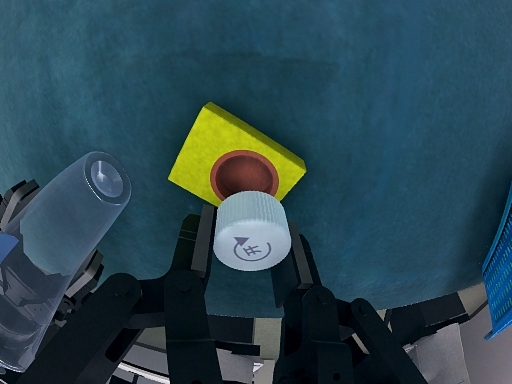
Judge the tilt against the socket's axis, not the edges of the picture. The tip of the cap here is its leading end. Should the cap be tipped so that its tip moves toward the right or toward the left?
Its tip should move toward the right.

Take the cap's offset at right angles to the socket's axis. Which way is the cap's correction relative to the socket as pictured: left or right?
Left

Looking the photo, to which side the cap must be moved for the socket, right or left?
Left

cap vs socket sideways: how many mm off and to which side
6.4 mm, right
